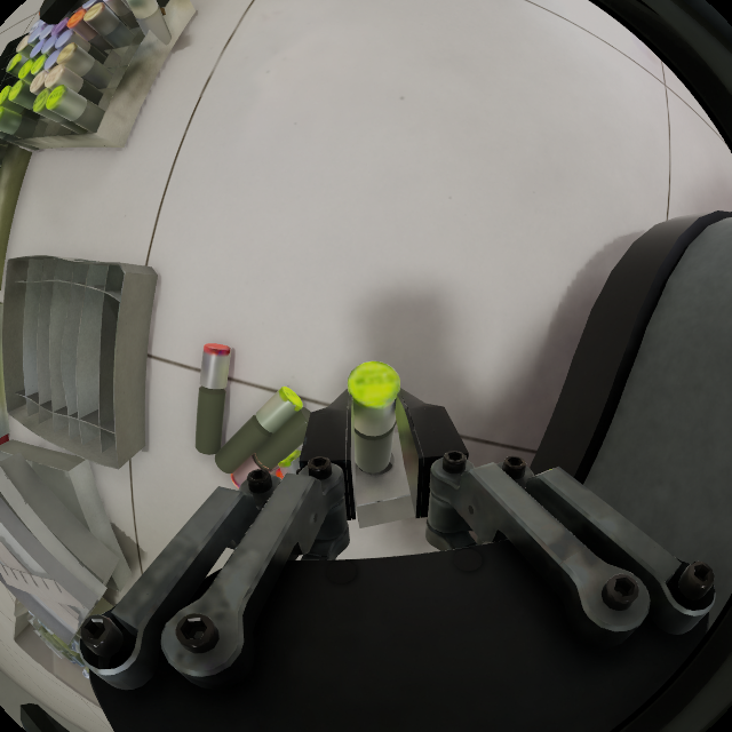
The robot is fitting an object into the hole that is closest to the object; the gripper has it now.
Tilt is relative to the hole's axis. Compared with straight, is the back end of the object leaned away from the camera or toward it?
Toward the camera
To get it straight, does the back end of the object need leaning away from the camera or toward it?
Away from the camera
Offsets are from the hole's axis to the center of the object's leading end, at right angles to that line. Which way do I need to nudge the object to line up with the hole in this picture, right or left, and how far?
Right, 1.5 mm
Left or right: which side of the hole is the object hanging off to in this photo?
left
